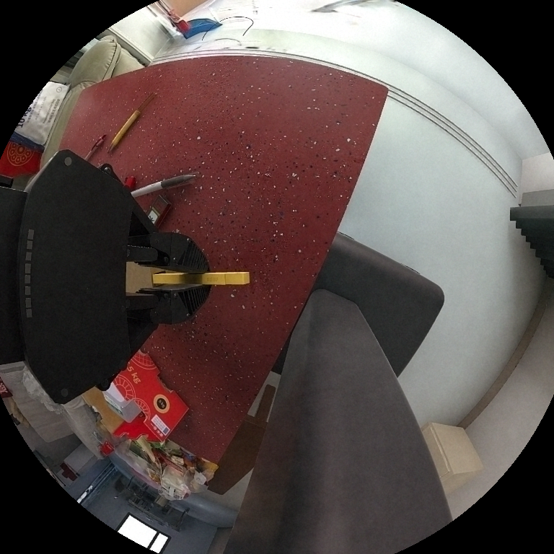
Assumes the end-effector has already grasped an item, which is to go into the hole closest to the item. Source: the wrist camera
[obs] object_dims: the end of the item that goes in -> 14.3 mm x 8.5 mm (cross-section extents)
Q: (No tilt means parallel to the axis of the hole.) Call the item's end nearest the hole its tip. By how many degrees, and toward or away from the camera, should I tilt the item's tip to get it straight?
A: 6 degrees, toward the camera.
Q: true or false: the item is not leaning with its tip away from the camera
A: false
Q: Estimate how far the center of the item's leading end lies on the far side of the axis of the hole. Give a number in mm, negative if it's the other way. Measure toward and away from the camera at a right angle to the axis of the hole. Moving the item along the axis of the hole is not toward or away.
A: -6.3
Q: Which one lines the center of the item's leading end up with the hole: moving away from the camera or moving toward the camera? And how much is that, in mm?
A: Away, 6.3 mm
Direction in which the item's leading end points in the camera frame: [-0.96, 0.00, 0.28]
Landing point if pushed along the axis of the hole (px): (156, 278)
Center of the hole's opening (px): (160, 278)
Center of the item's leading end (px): (157, 278)
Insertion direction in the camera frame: [-0.98, 0.02, 0.18]
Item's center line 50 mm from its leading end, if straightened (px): (196, 277)
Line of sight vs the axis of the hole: 47°
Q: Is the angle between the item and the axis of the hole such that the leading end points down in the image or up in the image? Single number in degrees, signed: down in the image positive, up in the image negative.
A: -1
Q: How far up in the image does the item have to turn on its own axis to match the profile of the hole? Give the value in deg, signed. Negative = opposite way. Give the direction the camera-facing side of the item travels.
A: -5
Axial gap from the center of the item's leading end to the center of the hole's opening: 1.4 mm
